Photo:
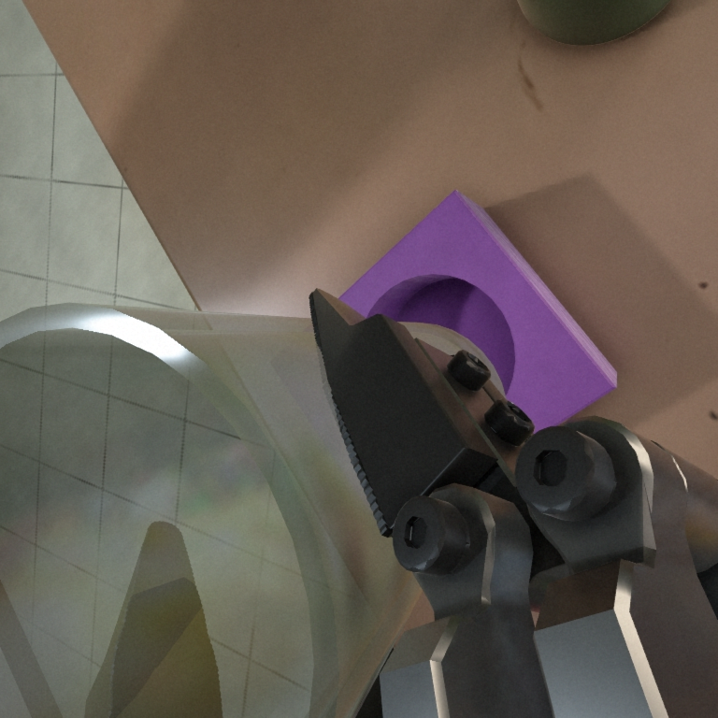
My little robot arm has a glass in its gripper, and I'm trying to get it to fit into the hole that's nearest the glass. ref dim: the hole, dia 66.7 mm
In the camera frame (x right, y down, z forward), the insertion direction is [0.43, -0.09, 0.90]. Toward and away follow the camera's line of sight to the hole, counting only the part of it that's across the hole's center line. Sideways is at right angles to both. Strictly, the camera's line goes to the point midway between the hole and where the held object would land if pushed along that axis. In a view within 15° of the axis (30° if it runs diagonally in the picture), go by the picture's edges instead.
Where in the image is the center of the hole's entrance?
[431, 356]
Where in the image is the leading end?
[417, 410]
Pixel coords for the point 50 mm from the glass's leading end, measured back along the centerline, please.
[359, 441]
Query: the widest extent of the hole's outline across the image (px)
163 px
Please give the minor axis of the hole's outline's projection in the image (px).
155 px
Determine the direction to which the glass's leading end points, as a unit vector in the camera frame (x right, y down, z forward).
[0.41, -0.08, 0.91]
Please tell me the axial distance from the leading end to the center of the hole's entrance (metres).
0.0337 m
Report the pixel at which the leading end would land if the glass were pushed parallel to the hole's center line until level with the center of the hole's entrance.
[445, 395]
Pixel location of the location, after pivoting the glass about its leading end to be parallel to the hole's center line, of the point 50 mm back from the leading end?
[355, 444]
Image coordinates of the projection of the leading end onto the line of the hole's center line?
[401, 365]
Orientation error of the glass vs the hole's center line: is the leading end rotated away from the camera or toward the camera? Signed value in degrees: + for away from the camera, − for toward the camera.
2
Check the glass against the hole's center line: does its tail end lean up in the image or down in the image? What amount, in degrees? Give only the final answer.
0°
